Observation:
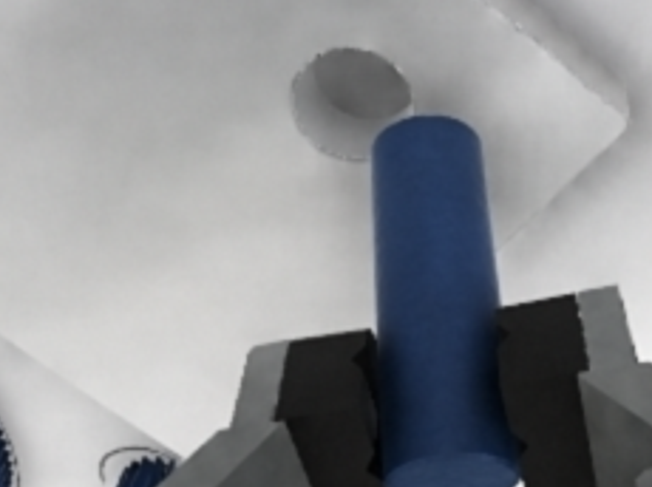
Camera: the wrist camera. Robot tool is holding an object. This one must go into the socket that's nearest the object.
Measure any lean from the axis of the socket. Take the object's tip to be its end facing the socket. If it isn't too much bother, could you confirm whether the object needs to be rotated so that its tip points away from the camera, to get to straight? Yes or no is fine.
Yes
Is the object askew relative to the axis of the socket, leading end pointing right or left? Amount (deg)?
15.5° left
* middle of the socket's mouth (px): (351, 106)
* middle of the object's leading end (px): (426, 150)
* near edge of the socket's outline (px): (369, 52)
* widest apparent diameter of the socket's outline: 123 px
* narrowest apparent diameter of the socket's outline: 110 px
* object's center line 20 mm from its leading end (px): (435, 271)
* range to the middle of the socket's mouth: 15.1 cm
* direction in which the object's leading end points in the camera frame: [-0.10, -0.81, 0.58]
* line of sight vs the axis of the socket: 27.0°
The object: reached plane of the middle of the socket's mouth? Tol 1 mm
no
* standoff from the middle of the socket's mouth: 7 mm
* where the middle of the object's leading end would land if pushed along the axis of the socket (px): (432, 128)
